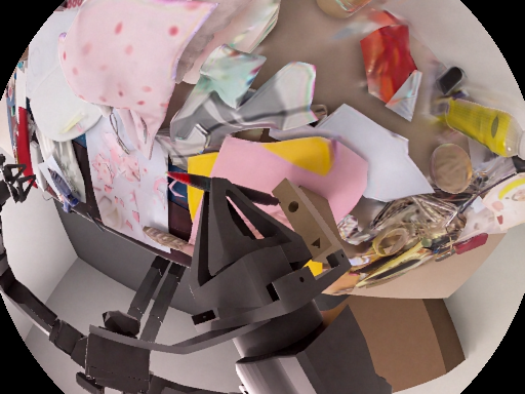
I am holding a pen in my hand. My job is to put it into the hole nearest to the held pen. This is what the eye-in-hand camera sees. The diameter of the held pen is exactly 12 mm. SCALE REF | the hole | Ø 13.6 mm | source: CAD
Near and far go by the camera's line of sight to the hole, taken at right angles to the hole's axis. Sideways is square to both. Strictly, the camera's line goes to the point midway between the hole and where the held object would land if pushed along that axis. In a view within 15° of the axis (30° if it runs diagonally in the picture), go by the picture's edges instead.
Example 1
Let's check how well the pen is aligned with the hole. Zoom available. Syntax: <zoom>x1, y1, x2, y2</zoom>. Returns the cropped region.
<zoom>230, 160, 340, 270</zoom>
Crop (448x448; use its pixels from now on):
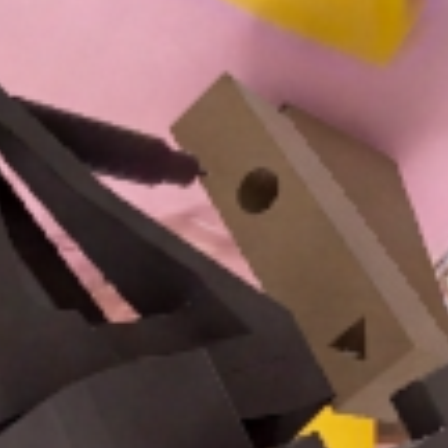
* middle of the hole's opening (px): (257, 190)
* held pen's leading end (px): (206, 175)
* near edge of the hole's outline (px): (275, 200)
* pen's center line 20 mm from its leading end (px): (148, 160)
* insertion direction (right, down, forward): [0.65, 0.34, 0.67]
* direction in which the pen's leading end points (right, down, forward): [0.76, 0.20, 0.62]
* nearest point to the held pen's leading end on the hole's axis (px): (210, 163)
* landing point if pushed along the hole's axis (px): (254, 201)
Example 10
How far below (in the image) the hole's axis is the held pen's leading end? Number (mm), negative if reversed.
3.1
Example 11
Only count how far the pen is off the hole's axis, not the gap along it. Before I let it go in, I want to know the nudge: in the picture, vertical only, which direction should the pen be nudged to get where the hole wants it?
Up
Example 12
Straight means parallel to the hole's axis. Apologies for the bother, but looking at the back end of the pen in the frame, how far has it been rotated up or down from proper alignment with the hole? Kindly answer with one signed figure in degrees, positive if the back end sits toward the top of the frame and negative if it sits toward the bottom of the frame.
-10°
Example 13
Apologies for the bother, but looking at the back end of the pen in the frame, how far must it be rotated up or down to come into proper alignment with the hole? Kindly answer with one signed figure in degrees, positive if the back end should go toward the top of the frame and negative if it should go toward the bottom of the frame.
+10°
